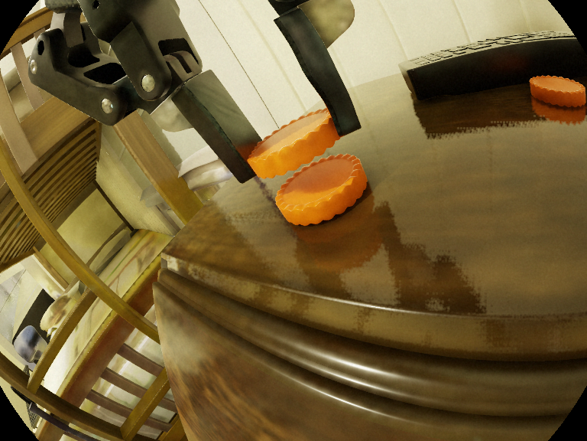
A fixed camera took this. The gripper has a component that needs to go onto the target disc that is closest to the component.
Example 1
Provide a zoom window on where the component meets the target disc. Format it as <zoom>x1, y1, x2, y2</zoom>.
<zoom>220, 80, 390, 250</zoom>
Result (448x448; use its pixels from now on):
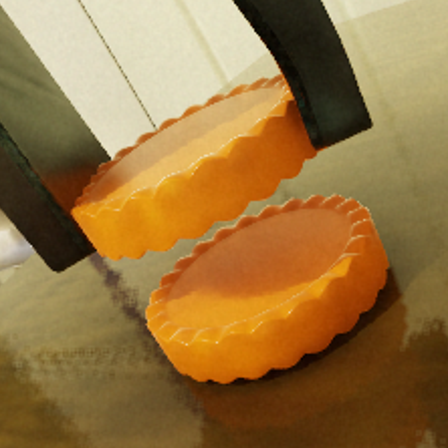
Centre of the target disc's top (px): (252, 258)
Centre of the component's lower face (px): (208, 182)
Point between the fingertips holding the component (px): (206, 168)
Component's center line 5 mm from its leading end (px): (188, 149)
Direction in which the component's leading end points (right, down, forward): [0.49, 0.71, 0.51]
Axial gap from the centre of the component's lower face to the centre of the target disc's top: 11.1 mm
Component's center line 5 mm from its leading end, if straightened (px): (188, 148)
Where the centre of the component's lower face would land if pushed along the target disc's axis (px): (248, 254)
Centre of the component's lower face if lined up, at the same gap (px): (211, 185)
